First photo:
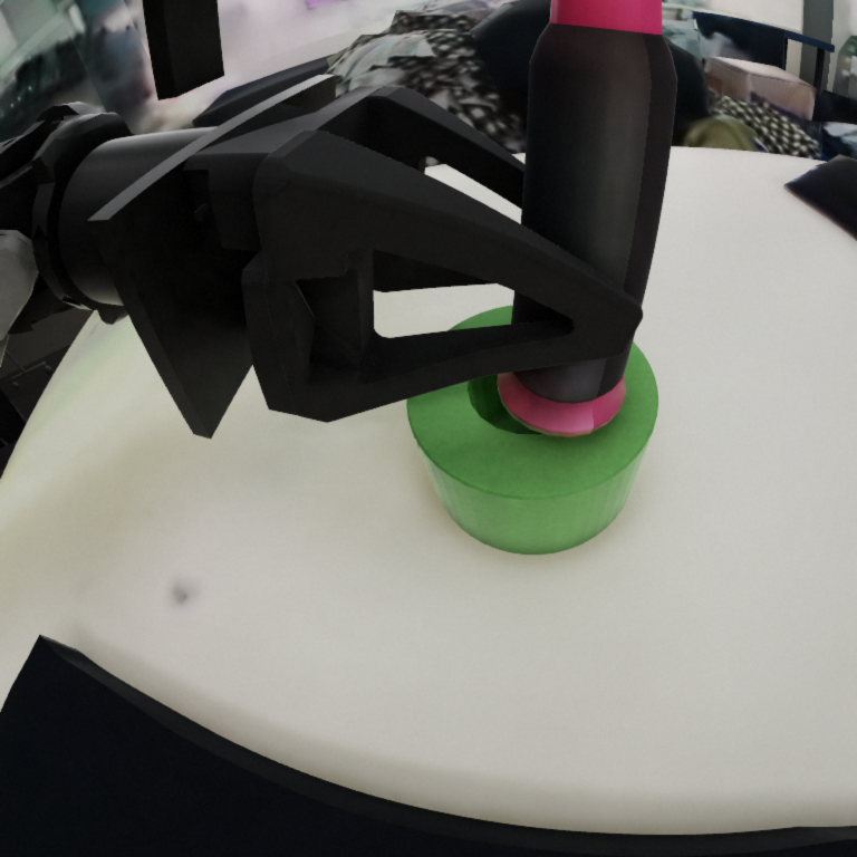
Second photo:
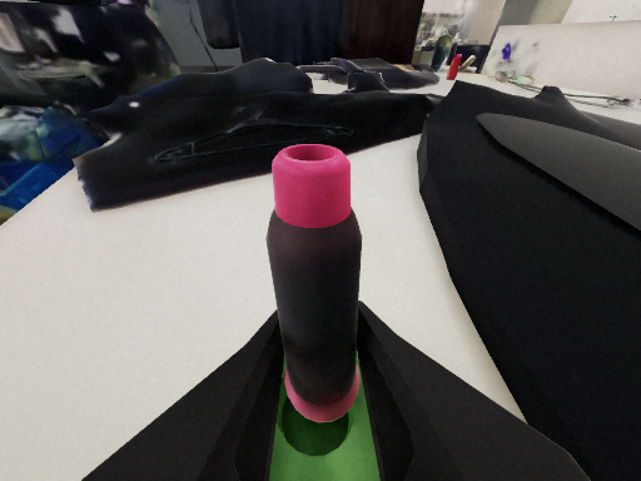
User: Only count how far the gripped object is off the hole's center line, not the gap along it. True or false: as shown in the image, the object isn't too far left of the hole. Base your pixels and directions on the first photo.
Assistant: True
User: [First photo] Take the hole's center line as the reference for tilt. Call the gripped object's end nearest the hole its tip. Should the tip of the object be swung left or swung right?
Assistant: It should be swung right.
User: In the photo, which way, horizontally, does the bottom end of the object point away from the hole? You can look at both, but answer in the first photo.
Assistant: Left
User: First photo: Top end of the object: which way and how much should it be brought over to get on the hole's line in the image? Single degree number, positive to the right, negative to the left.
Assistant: -5°
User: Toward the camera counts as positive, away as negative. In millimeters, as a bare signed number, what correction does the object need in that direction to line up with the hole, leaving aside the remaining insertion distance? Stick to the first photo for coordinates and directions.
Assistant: -4.2
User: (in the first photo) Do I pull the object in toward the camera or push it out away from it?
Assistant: Push it out away from the camera, 4.2 mm.
